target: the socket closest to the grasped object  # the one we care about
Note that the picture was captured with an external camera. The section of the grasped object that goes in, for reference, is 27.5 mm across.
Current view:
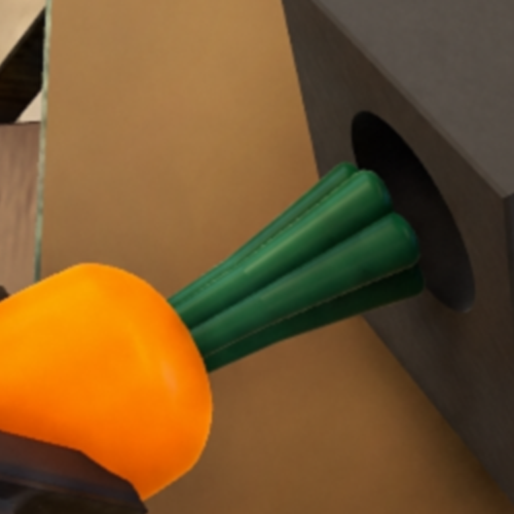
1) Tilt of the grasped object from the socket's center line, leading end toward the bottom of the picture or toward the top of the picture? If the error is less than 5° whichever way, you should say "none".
none
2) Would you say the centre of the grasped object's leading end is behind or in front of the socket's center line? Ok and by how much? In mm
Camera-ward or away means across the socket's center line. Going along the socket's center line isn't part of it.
behind, 2.0 mm
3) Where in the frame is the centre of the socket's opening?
(410, 212)
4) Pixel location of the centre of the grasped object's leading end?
(391, 222)
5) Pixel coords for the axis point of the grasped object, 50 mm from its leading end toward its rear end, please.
(56, 411)
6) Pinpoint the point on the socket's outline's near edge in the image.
(442, 195)
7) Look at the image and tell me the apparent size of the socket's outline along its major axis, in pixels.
227 px
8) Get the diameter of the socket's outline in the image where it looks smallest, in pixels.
66 px
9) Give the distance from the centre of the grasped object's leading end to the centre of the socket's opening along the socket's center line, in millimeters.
2.3 mm
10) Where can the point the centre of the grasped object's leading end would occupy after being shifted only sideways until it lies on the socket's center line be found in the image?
(395, 220)
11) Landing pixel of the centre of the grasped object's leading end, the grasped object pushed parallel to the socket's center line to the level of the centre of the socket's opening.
(406, 213)
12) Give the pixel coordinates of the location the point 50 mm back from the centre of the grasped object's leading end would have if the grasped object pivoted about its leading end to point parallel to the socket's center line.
(54, 407)
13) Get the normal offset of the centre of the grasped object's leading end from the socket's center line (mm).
2.0 mm
